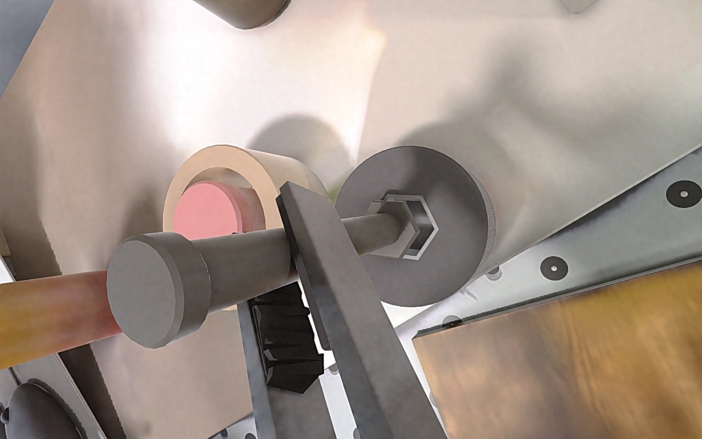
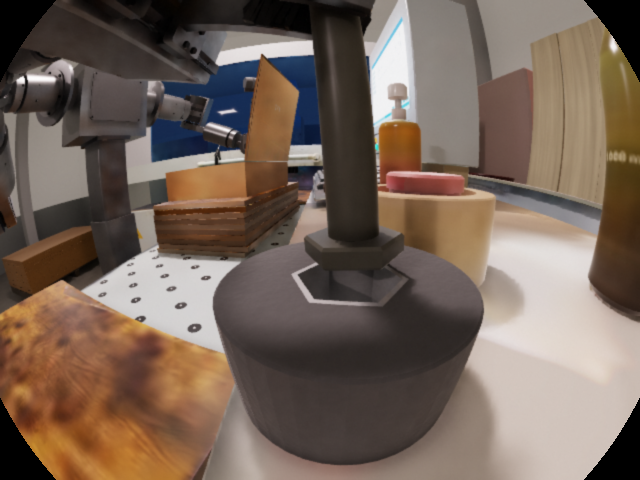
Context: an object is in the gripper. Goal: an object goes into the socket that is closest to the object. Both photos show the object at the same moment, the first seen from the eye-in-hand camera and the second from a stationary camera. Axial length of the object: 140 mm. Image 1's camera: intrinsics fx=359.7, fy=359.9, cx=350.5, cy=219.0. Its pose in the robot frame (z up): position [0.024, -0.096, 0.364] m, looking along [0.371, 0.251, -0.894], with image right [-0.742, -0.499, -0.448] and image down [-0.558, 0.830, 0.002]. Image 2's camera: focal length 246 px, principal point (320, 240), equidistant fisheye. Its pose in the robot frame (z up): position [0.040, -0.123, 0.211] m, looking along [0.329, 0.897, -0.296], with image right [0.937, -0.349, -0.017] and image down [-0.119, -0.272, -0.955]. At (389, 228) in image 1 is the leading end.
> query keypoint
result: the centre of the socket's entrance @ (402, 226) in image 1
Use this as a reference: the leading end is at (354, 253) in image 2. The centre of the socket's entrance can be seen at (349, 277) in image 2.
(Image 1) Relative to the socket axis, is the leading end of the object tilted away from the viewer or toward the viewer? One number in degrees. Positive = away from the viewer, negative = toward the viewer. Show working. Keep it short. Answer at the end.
If it were straight, the object would be seen about 21° from end-on
It's seen about 20° from end-on
Its rear end leans 21 - 20 = 1° toward the viewer, so its leading end points away from the viewer
Answer: +1

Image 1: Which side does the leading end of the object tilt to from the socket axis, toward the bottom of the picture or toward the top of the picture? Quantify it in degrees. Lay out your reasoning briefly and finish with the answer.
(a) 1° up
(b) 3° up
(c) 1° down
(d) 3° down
Leading end at (389, 228)
50 mm back along its center line: (349, 237)
If it were straight, that would be at (347, 231)
The difference has a component of 6.4 px toward the bottom of the picture
At about 2.42 px/mm, that's 6.4 / 2.42 = 2.6 mm
Its rear end leans asin(2.6 / 50) = 3° that way, so its leading end points toward the top of the picture
Answer: b

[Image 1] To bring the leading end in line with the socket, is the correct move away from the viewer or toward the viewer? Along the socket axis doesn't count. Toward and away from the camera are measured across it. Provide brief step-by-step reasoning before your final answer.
Image 1: leading end at (389, 228), socket at (402, 226)
Image 2: leading end at (354, 253), socket at (349, 277)
Let g be the gap along the axis, d the offset away from image 1's camera, and s the offset downward in image 1
s ≈ 0.6 mm
In image 1 it looks 6.7 mm out along the axis: 0.32 g + 0.95 d = 6.7
In image 2 it looks 8.0 mm out along the axis: 0.9 g + 0.4 d + 0.18 s = 8.0
Solving: g = 6.6 mm, d = 4.8 mm
Answer: toward

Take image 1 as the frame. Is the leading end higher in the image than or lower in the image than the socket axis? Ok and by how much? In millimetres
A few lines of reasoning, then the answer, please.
Leading end at (389, 228), socket at (402, 226)
Gap along the axis ≈ 6.6 mm
Pushed straight in, it lands at (393, 228)
Its miss has a component of 1.2 px toward the bottom of the picture
Scale that way ≈ 1.82 px/mm
Offset = 1.2 / 1.82 = 0.7 mm
Answer: lower, 0.7 mm
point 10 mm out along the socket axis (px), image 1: (396, 226)
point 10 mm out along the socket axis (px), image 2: (350, 248)
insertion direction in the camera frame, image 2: [0.02, 0.96, 0.30]
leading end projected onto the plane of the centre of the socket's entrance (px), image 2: (353, 271)

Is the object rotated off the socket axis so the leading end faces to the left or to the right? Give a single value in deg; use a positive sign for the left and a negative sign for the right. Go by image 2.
-3
